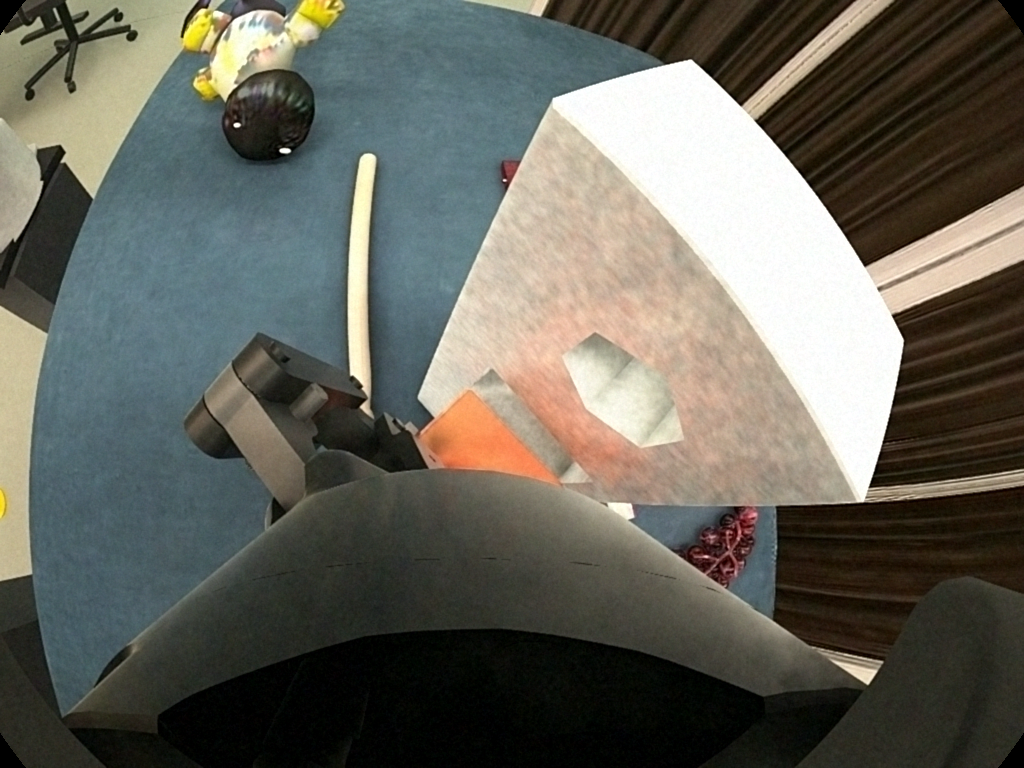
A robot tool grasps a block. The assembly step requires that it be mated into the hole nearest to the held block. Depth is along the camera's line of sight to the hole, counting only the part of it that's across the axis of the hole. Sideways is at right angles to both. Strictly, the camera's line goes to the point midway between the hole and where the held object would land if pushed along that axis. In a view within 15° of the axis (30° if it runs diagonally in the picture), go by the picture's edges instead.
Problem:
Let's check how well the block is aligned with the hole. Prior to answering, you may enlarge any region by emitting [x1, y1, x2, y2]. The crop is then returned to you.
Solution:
[400, 310, 630, 540]
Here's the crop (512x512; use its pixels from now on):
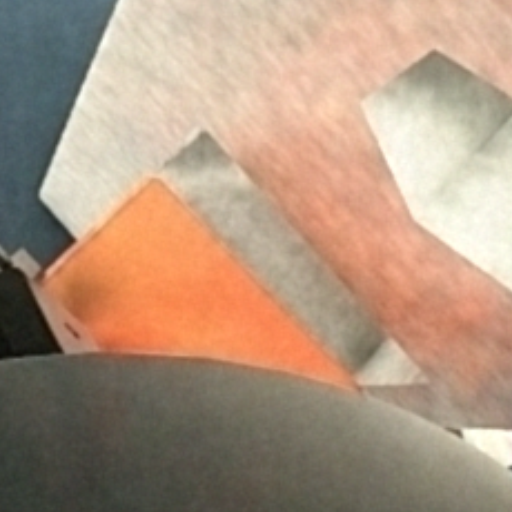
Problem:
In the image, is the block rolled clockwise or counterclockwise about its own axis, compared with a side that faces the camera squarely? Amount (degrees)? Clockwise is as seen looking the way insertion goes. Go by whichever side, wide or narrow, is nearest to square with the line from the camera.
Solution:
11 degrees clockwise
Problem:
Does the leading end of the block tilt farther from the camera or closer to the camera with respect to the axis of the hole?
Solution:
closer
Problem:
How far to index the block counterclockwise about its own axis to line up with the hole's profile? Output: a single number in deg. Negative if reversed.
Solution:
3
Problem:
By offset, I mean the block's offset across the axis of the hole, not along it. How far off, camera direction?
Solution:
4.6 mm too close to the camera.
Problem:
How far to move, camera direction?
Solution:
4.6 mm away from the camera.
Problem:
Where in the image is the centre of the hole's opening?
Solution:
(281, 270)
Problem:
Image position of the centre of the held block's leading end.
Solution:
(263, 286)
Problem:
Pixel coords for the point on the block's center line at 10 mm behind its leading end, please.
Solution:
(223, 324)
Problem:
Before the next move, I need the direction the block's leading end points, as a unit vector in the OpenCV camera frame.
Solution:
[0.72, -0.69, 0.12]
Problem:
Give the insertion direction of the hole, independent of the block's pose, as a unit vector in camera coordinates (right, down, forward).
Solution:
[0.69, -0.63, 0.36]
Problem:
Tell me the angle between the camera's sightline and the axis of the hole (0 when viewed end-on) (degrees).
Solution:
72
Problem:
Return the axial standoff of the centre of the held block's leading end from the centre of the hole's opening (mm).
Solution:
6.2
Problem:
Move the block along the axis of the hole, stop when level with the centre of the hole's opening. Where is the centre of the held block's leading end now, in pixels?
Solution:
(286, 264)
